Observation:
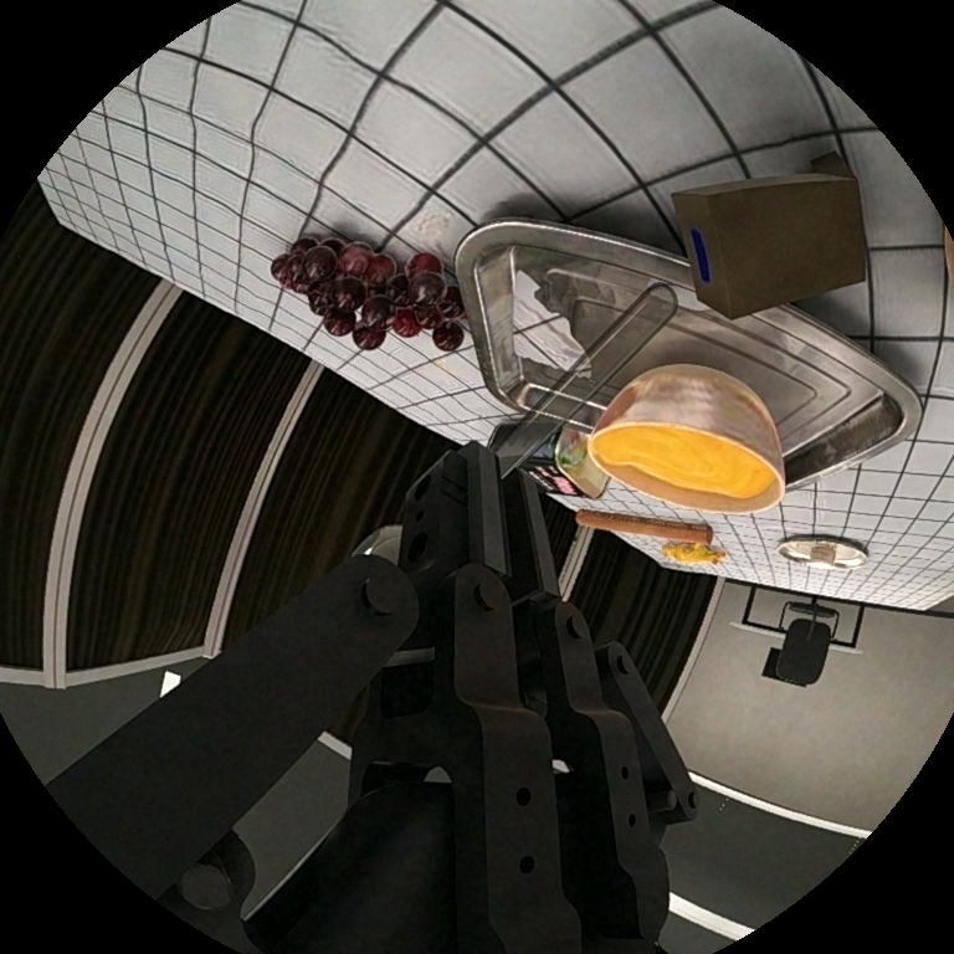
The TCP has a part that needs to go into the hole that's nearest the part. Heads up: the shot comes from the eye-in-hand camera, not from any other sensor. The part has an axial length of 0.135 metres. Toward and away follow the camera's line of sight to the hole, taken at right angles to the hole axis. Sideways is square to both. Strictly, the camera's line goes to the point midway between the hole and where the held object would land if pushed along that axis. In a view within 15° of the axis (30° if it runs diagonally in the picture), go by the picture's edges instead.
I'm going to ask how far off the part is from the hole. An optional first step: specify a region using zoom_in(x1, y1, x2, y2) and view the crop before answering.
zoom_in(470, 150, 780, 460)
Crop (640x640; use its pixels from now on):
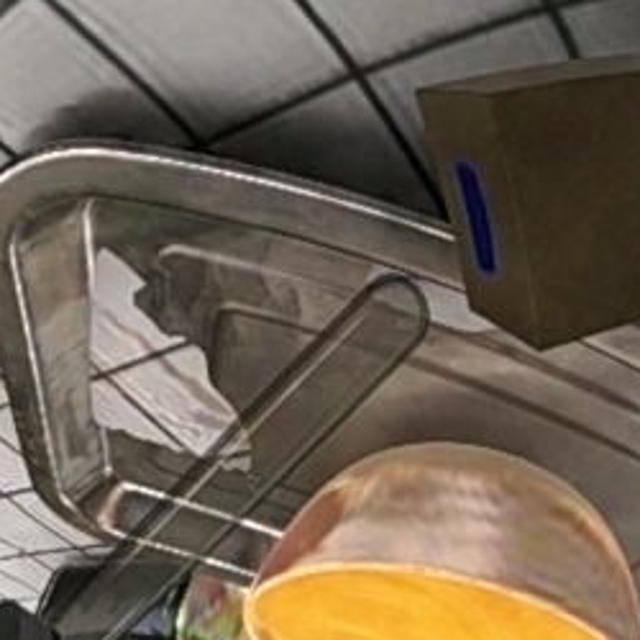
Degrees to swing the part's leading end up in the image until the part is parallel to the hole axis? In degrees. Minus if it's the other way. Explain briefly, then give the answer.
Leading end at (421, 288)
50 mm back along its center line: (130, 583)
If it were straight, that would be at (23, 439)
The difference has a component of 175.9 px down in the image
At about 8.5 px/mm, that's 175.9 / 8.5 = 20.7 mm
Its rear end leans asin(20.7 / 50) = 24° that way, so its leading end points up in the image
Answer: -24
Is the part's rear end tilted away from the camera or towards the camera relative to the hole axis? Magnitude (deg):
1 deg away
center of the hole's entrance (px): (478, 220)
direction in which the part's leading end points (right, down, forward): [0.64, -0.65, -0.40]
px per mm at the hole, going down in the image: 8.5
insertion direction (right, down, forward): [0.90, -0.33, -0.28]
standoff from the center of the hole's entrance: 11.3 mm
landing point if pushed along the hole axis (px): (499, 264)
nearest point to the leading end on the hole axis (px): (400, 242)
